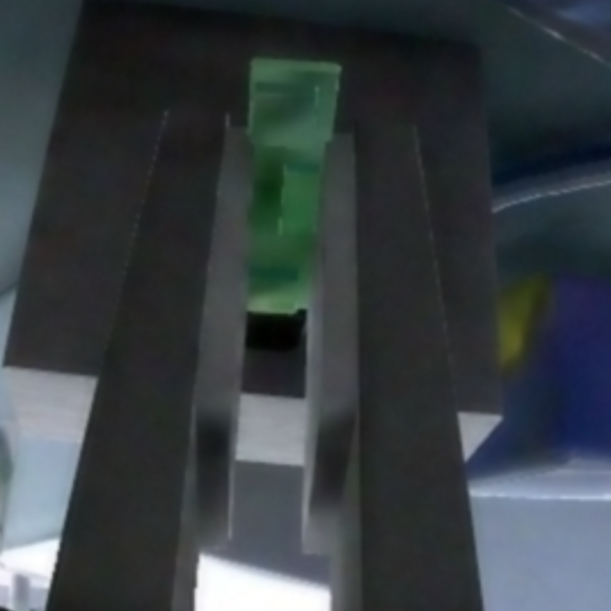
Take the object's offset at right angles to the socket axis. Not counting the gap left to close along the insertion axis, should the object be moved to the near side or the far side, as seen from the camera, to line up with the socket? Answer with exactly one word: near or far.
far
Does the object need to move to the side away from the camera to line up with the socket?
Yes
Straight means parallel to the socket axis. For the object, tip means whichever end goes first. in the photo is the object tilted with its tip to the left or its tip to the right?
right
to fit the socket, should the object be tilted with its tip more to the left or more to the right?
left
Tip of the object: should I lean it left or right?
Left.
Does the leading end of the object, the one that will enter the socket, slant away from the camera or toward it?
toward
